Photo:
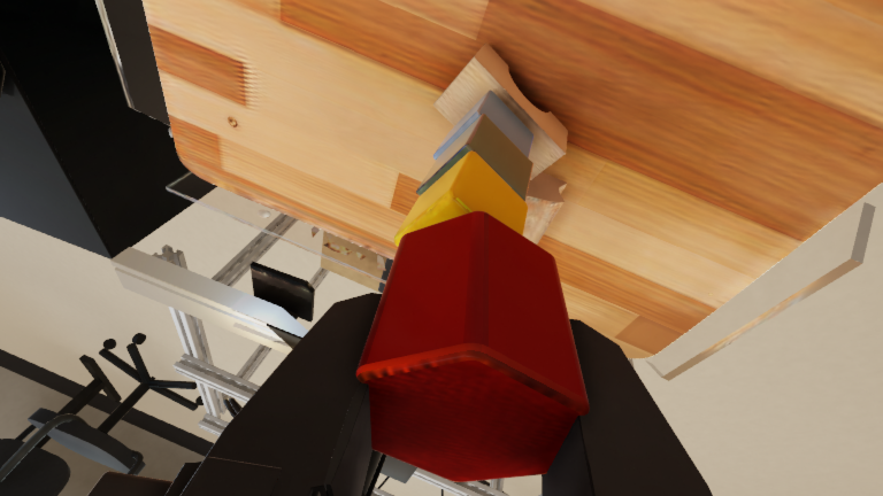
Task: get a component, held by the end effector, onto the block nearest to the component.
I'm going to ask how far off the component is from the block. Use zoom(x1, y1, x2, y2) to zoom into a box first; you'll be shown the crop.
zoom(310, 46, 760, 496)
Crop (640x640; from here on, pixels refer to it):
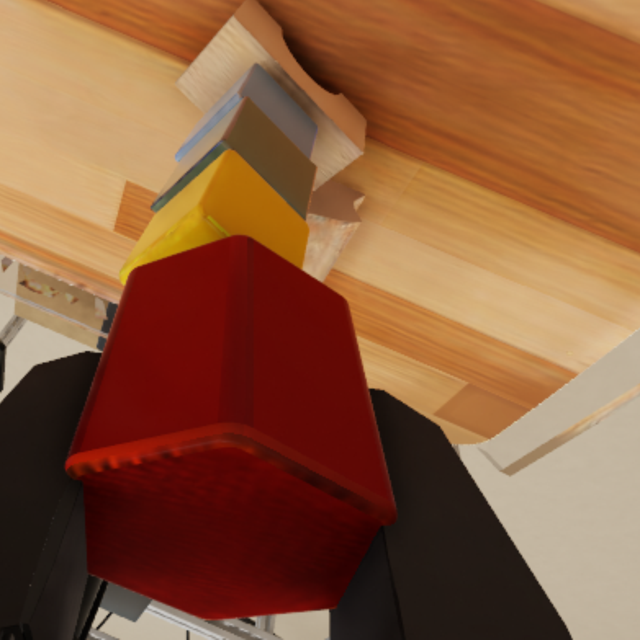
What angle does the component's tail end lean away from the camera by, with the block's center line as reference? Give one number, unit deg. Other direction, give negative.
-7
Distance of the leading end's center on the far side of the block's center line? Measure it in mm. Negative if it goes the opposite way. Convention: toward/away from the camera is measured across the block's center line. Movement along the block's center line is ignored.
-8
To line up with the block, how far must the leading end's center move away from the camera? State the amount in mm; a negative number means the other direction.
8
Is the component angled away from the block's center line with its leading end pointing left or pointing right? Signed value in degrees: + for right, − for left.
-9
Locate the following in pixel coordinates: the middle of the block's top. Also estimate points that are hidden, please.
[201, 290]
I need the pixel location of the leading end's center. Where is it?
[229, 330]
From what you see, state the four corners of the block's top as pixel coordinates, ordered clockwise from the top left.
[115, 280], [199, 209], [297, 301], [203, 355]
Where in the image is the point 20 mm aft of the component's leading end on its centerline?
[224, 415]
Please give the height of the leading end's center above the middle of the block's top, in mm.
16
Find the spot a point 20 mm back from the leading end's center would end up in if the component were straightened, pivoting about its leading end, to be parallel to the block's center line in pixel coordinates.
[201, 417]
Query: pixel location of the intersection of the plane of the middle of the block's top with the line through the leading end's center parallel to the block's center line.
[247, 276]
